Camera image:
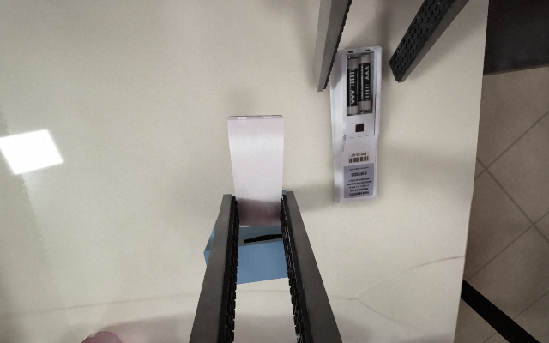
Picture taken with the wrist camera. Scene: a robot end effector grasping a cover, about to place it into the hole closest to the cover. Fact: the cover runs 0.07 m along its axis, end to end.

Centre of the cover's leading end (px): x=260, y=225
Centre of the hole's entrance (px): x=266, y=237
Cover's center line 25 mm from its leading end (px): x=258, y=194
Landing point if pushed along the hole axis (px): x=262, y=237
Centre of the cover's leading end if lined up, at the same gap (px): x=264, y=224

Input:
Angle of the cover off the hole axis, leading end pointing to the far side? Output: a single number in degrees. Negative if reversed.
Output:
20

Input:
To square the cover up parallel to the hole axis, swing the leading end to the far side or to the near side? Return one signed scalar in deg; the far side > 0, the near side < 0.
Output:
-20

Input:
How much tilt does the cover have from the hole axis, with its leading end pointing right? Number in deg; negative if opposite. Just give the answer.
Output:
-4

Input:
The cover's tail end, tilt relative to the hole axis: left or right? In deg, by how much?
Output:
4° right

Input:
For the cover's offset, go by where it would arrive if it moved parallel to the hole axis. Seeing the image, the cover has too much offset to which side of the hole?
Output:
The left
